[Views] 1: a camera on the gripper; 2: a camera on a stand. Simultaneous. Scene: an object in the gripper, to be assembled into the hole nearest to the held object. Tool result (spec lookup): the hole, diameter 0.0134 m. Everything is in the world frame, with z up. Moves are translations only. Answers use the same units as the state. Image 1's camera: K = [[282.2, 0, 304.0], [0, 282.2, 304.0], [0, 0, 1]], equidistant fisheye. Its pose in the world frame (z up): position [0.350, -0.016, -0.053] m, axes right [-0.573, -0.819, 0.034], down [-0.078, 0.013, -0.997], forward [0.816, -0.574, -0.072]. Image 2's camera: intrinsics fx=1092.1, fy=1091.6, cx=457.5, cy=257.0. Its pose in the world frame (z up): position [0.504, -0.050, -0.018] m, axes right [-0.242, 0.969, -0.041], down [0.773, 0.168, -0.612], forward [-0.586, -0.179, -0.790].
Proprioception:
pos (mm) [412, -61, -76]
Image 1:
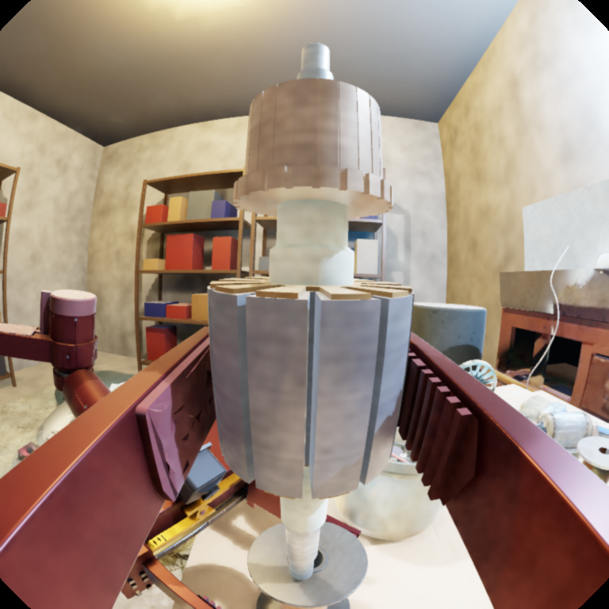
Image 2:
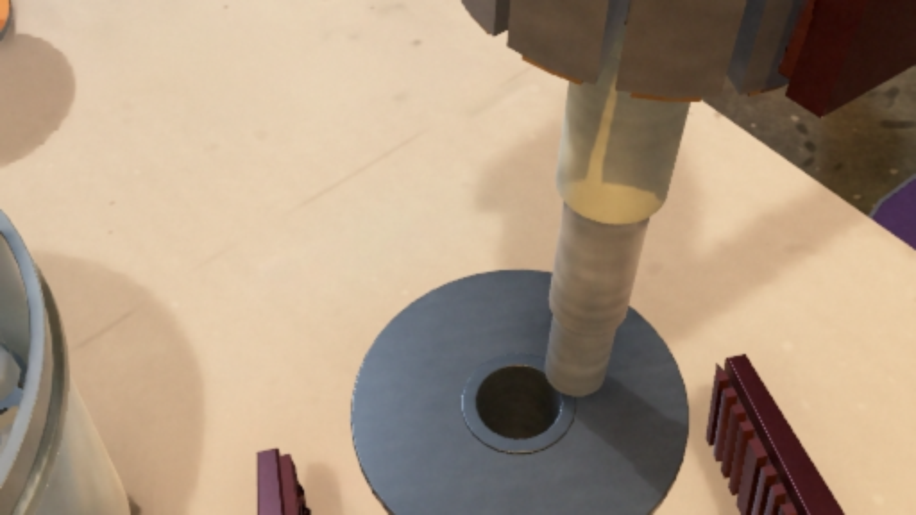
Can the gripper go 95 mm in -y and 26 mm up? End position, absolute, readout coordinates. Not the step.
[412, -156, -50]

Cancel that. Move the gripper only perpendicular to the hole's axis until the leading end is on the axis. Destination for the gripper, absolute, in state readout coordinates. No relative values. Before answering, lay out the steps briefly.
Now at [412, -61, -76]
Move by [6, -8, 0]
x: 412 + 6 = 418
y: -61 - 8 = -69
z: -76 + 0 = -76
=> [418, -69, -76]
